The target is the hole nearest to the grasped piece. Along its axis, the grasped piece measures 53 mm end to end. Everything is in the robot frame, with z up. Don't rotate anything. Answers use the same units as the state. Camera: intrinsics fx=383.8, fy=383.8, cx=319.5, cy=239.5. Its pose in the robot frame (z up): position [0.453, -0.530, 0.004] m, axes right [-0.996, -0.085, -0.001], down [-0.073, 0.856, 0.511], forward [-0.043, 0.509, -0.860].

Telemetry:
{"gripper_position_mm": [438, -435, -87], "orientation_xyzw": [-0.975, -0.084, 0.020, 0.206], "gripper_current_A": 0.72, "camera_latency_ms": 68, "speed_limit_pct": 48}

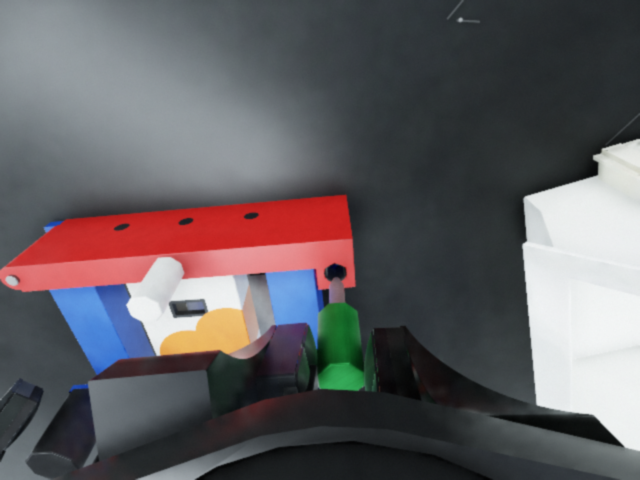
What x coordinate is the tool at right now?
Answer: 438
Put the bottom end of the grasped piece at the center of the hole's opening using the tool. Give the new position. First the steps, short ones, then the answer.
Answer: Now at [438, -435, -87]
Move by [0, -2, -2]
x: 438 + 0 = 438
y: -435 - 2 = -437
z: -87 - 2 = -89
Answer: [438, -437, -89]
